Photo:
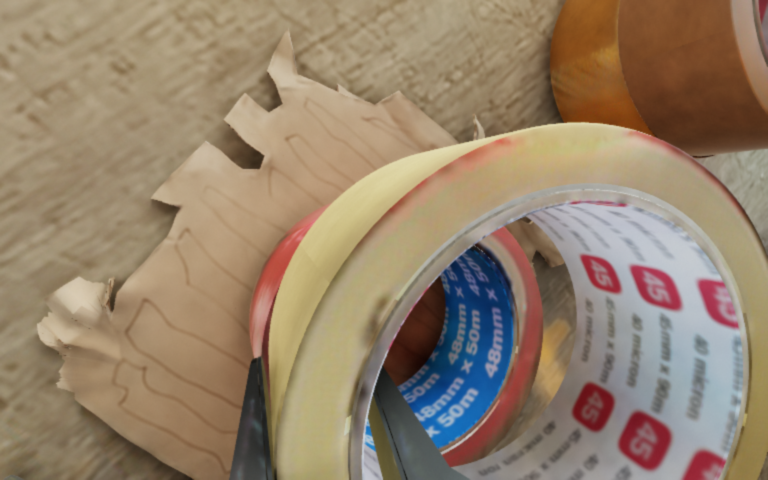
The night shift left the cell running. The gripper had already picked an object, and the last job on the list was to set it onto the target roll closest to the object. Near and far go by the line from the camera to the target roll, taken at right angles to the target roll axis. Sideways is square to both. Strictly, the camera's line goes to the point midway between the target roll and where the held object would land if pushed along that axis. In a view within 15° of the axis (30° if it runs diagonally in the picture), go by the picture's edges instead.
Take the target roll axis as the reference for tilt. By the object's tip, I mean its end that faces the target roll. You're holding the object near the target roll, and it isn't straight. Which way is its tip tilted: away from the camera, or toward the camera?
away

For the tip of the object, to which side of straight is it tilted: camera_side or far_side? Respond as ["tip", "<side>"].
["tip", "far_side"]

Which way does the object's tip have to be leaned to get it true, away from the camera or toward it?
Toward

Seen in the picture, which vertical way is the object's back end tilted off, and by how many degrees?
Down, 5°

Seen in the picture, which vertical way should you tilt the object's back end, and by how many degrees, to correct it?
Up, 5°

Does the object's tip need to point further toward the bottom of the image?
Yes

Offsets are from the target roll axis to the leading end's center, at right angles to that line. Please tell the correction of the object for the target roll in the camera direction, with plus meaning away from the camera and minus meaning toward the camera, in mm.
+6.0 mm

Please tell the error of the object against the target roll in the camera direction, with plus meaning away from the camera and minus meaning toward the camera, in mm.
-6.0 mm

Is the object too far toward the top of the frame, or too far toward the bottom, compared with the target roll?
Too far toward the top

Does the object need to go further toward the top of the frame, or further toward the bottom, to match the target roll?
Further toward the bottom
